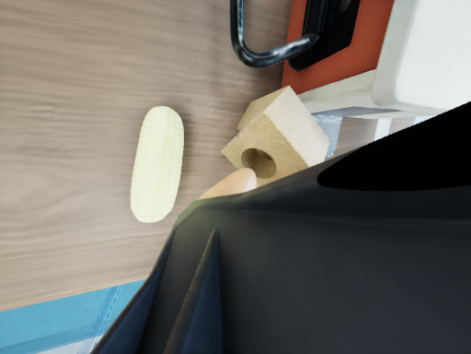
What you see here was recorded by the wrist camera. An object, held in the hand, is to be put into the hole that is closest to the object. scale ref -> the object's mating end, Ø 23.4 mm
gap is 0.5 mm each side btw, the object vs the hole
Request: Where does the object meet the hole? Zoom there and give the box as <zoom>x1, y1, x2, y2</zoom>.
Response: <zoom>210, 100, 310, 200</zoom>
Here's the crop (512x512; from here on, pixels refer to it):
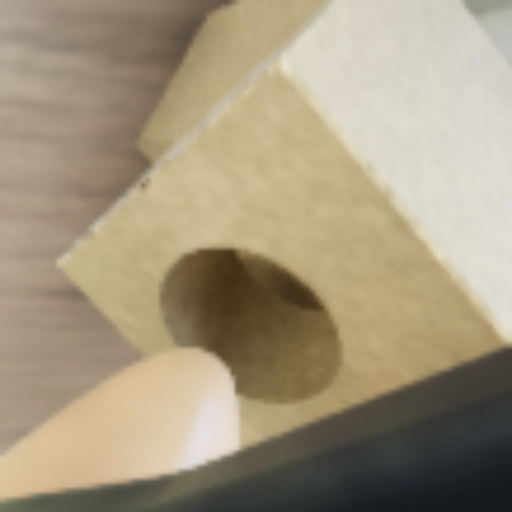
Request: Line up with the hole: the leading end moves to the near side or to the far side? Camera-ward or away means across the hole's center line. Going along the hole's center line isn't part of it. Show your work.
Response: Leading end at (208, 358), hole at (246, 331)
Gap along the axis ≈ 11.1 mm
Pushed straight in, it lands at (251, 298)
Its miss has a component of 29.6 px to the near side
Scale that way ≈ 5.69 px/mm
Offset = 29.6 / 5.69 = 5.2 mm
=> far side
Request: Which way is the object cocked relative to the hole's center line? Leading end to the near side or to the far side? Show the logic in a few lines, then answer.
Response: If it were straight, the object would be seen about 52° from end-on
It's seen about 60° from end-on
Its back end leans 60 - 52 = 8° to the far side, so its leading end points to the near side
=> near side
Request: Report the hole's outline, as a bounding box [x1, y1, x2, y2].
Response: [160, 246, 342, 403]
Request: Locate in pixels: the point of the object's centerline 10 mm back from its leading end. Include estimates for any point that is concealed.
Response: (165, 429)
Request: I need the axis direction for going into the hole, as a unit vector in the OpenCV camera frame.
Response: [0.51, -0.66, 0.54]
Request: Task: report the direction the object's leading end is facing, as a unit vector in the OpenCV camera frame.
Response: [0.49, -0.77, 0.41]
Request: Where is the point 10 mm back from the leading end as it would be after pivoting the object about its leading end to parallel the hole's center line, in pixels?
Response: (163, 420)
